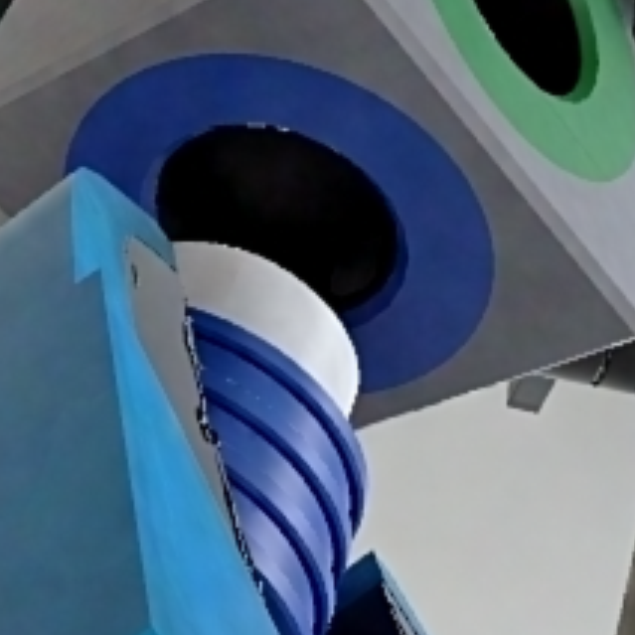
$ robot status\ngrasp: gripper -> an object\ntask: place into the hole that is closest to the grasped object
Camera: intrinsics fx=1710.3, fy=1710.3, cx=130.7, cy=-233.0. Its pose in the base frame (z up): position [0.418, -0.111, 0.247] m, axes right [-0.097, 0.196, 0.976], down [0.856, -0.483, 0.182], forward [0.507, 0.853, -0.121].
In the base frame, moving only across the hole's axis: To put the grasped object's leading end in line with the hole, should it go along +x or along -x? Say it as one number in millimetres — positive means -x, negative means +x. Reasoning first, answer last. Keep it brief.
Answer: Move right ≈ 0.3 mm, along [0.10, -0.11, 0.99]
Move to the far side ≈ 0.3 mm, along [1.00, 0.01, -0.10]
x: 0.3 × 0.1 + 0.3 × 1.0 = 0.3 mm
So: -0.3
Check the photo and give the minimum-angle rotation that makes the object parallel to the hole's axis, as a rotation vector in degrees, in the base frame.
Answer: [-4, 0, -2]
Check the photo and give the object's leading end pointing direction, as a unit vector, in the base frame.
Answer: [-0.03, 0.98, 0.17]
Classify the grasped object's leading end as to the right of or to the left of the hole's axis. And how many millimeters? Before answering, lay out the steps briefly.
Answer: Leading end at (233, 337), hole at (271, 232)
Gap along the axis ≈ 19.0 mm
Pushed straight in, it lands at (269, 230)
Its miss has a component of 2.6 px left
Scale that way ≈ 7.7 px/mm
Offset = 2.6 / 7.7 = 0.3 mm
So: left, 0.3 mm
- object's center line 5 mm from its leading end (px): (219, 367)
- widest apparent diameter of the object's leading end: 266 px
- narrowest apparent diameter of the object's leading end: 171 px
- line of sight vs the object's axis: 51°
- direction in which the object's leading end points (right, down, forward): [0.37, -0.47, 0.80]
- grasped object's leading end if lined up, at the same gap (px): (235, 339)
